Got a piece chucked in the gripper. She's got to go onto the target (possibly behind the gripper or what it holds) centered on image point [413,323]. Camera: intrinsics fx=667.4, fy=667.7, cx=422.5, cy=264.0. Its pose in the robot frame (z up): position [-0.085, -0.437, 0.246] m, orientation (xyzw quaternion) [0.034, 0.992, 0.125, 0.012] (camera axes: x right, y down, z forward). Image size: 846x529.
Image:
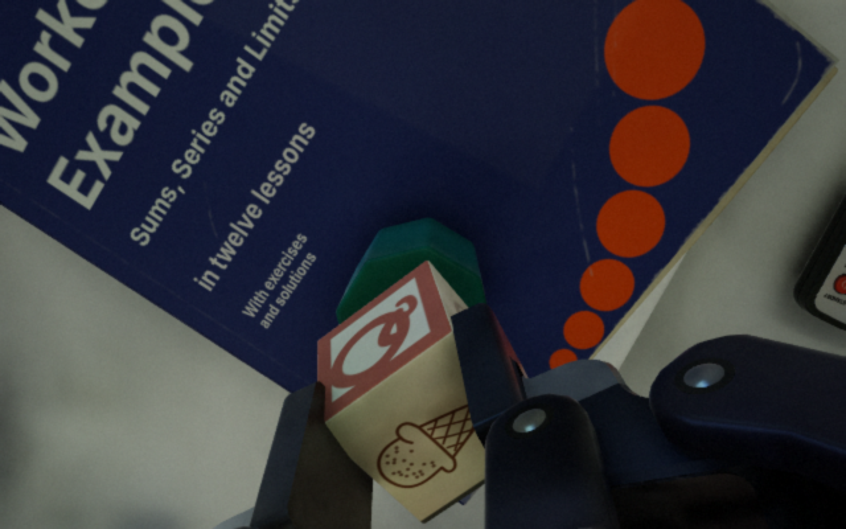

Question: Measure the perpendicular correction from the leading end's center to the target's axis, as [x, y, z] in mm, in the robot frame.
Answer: [1.6, 4.2, 0.0]
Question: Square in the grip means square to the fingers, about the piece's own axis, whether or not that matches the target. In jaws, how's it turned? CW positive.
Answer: -11°
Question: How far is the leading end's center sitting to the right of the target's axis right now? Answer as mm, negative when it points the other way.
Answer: 1.0
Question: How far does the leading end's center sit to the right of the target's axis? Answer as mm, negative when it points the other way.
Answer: 1.0
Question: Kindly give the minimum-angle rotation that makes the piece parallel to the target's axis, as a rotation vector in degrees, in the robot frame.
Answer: [11, 8, 0]
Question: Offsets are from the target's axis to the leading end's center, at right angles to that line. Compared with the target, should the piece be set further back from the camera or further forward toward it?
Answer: Further back
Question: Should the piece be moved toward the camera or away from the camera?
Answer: away from the camera
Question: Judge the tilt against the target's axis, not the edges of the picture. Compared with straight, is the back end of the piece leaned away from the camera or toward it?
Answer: Away from the camera
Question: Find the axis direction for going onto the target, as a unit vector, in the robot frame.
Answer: [0.00, 0.00, -1.00]
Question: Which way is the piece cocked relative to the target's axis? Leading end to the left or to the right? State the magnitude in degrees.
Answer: 10° left
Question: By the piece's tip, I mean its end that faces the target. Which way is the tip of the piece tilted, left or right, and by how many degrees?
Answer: Left, 10 degrees
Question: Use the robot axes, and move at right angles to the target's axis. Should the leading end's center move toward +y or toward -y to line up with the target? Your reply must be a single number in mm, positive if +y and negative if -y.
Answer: 4.2
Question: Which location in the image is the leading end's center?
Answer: (416, 348)
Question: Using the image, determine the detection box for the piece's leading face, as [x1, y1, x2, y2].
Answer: [316, 258, 510, 429]
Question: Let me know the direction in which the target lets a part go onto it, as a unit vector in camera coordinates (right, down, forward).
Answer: [0.02, -0.25, 0.97]
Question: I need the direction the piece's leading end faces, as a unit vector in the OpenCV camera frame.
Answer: [-0.14, -0.42, 0.90]
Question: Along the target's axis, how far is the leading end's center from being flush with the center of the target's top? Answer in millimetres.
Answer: 28.1 mm
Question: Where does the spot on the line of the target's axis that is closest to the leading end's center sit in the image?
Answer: (410, 367)
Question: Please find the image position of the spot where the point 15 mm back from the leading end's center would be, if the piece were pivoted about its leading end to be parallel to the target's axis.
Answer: (414, 377)
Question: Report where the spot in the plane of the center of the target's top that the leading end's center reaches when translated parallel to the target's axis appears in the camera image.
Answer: (419, 307)
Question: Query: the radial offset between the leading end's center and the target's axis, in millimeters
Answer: 4.5
